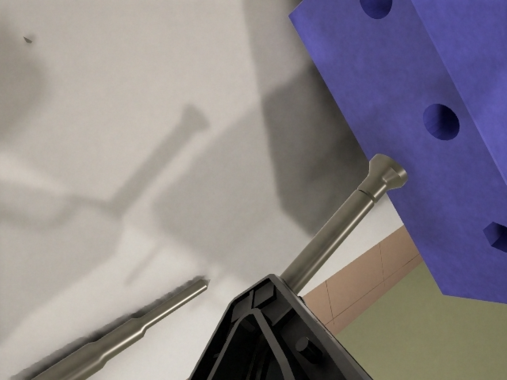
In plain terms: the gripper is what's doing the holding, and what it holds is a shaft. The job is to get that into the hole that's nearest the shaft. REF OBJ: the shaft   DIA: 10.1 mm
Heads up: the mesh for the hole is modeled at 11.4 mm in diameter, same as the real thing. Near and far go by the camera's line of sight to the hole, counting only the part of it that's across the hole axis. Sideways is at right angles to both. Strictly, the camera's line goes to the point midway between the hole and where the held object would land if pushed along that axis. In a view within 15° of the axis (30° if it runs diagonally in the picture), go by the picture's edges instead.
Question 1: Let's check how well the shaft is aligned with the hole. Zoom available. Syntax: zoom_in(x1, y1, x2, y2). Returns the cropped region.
zoom_in(197, 0, 507, 310)
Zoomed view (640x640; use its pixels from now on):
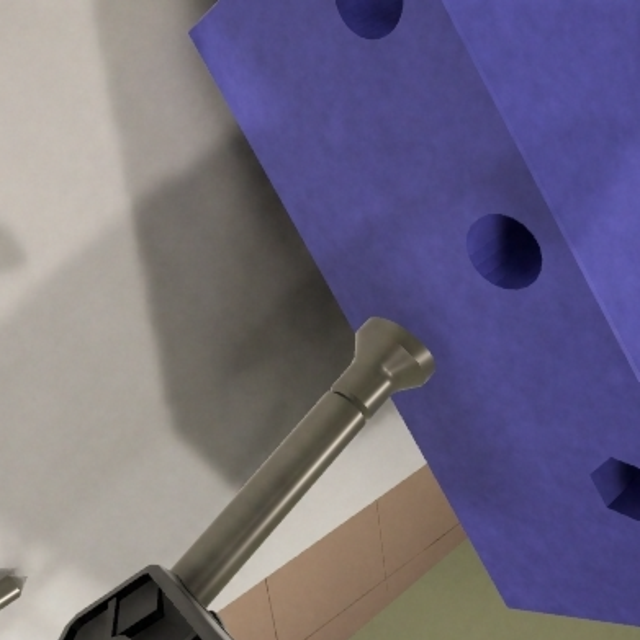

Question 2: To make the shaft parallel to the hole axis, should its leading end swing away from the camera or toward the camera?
away

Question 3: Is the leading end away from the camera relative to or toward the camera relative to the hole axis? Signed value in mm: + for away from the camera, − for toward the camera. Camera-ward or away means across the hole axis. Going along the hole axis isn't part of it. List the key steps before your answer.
Leading end at (402, 343), hole at (502, 252)
Gap along the axis ≈ 25.3 mm
Pushed straight in, it lands at (525, 250)
Its miss has a component of 18.1 px toward the camera
Scale that way ≈ 5.93 px/mm
Offset = 18.1 / 5.93 = 3.1 mm
=> -3.1
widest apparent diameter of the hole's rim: 85 px
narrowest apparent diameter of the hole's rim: 66 px
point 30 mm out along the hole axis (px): (356, 361)
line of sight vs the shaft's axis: 67°
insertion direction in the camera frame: [0.77, -0.51, 0.39]
